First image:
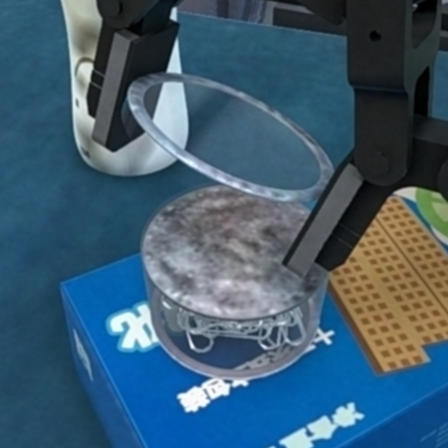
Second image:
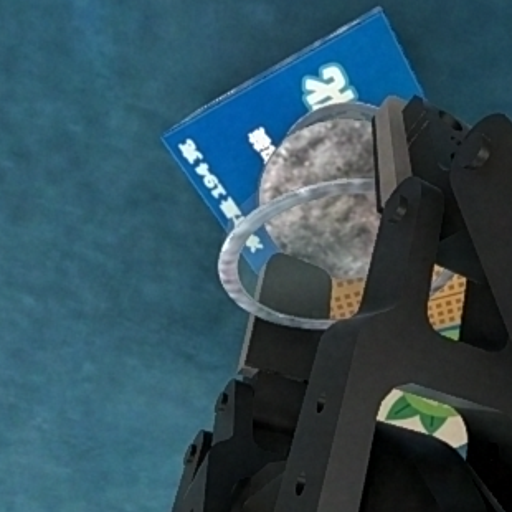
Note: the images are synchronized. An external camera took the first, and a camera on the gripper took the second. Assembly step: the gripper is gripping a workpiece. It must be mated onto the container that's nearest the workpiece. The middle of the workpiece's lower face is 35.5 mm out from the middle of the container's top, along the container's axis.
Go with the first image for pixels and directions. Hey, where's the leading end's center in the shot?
(226, 148)
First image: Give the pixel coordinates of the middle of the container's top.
(237, 244)
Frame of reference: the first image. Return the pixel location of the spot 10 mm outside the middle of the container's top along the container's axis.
(237, 219)
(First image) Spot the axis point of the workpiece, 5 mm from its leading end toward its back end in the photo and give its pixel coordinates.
(233, 133)
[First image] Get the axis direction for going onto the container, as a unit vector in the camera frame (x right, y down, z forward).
[-0.02, 0.81, 0.59]
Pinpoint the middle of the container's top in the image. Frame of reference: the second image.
(346, 204)
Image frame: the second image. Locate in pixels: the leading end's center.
(344, 248)
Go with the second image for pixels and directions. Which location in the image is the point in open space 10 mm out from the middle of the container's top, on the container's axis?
(345, 217)
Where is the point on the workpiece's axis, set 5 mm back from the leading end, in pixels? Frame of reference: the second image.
(347, 264)
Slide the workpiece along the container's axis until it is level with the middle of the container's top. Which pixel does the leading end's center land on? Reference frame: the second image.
(349, 193)
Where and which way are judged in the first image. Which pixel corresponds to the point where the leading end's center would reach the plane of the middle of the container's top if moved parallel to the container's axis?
(224, 242)
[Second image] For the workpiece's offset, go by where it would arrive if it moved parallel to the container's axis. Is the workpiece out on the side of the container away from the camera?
No
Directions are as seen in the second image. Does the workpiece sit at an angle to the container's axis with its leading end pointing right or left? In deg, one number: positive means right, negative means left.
-10.5
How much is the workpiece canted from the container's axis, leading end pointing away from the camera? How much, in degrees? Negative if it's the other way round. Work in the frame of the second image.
-22.9
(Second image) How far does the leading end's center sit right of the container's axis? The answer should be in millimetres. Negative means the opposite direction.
0.6
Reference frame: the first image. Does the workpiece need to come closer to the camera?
Yes.
